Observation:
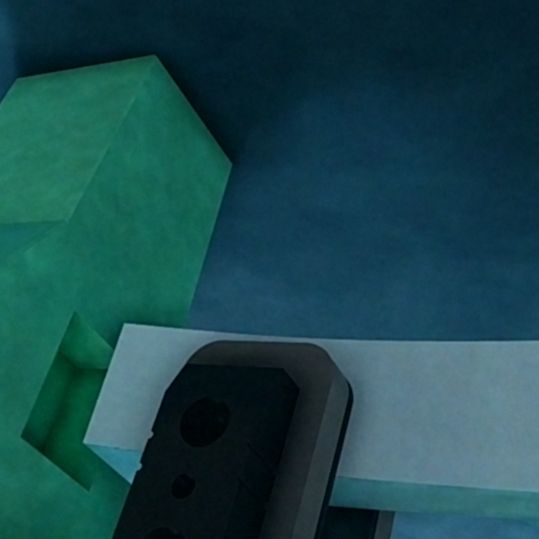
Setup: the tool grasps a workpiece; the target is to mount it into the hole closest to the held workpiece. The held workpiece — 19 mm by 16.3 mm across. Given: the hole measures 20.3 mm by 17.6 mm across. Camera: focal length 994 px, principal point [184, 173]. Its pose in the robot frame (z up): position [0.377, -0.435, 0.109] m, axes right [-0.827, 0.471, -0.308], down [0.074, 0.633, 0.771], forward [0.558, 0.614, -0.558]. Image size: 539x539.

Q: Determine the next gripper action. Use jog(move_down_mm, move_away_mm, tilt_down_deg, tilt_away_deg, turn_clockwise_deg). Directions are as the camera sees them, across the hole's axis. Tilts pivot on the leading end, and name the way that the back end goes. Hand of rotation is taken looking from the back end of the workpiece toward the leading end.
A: jog(-0.4, -4.8, 2, -2, 0)
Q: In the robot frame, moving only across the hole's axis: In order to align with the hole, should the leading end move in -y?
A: yes
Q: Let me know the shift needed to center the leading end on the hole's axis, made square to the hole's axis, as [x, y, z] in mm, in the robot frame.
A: [0.0, -4.5, 1.7]
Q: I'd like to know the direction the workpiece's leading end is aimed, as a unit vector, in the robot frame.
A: [1.00, -0.02, 0.04]
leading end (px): [132, 407]
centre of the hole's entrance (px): [81, 401]
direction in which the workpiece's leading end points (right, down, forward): [-0.85, 0.10, 0.52]
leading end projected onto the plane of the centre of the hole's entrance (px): [101, 405]
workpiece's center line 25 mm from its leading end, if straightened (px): [281, 418]
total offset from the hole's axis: 4.8 mm
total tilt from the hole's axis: 3 degrees
